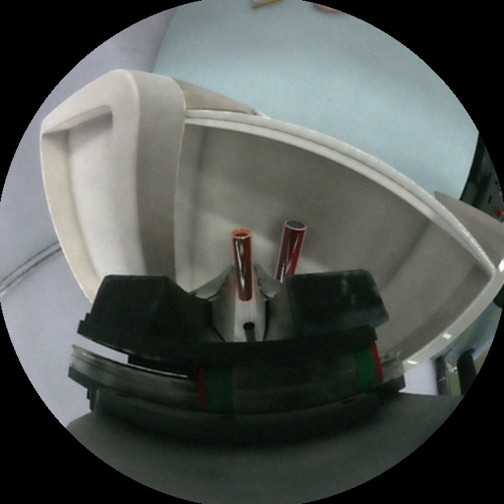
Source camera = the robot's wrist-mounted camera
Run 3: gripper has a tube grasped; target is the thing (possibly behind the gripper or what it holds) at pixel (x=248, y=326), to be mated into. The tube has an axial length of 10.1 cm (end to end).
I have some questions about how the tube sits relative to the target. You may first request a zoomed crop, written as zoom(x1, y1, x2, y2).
zoom(190, 260, 290, 360)
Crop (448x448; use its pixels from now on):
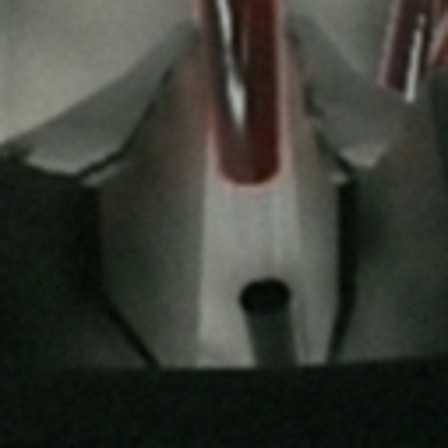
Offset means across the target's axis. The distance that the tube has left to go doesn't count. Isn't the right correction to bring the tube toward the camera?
No
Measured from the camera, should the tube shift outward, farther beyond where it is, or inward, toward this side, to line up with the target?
Outward
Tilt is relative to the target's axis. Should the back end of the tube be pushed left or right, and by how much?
Left, 3.5°
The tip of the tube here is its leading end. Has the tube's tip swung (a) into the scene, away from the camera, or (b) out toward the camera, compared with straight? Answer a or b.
a
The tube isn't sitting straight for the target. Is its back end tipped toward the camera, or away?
Toward
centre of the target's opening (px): (264, 296)
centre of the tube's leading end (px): (257, 263)
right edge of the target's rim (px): (287, 292)
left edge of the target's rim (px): (241, 300)
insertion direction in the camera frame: [0.11, 0.89, 0.45]
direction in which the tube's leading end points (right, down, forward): [0.02, 0.83, 0.56]
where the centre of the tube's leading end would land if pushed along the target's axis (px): (265, 304)
